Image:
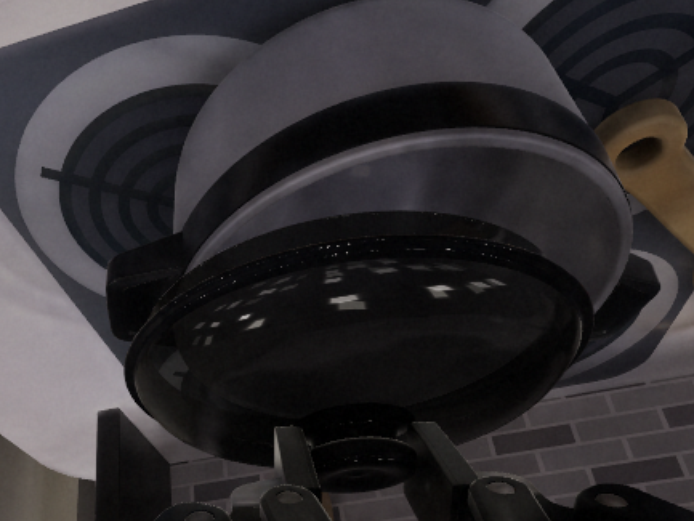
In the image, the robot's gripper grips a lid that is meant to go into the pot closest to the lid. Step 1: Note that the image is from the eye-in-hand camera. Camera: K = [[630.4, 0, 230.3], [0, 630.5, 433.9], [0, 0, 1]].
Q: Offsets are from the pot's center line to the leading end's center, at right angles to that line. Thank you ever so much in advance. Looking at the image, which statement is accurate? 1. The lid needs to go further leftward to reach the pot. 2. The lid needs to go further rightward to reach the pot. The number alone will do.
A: 2

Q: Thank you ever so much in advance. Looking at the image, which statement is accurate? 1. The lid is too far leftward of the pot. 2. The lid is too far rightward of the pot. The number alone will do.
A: 1

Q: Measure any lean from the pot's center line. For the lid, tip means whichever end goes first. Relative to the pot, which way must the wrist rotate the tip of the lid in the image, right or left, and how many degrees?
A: Left, 4 degrees

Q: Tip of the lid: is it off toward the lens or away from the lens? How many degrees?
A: Toward the lens, 4°

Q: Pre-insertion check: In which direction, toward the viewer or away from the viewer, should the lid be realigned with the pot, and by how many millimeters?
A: Away from the viewer, 6.3 mm

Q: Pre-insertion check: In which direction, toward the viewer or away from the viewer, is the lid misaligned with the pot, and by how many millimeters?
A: Toward the viewer, 6.3 mm

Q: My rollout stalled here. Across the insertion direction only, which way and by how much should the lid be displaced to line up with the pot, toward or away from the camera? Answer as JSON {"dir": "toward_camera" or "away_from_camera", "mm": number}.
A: {"dir": "away_from_camera", "mm": 6.3}
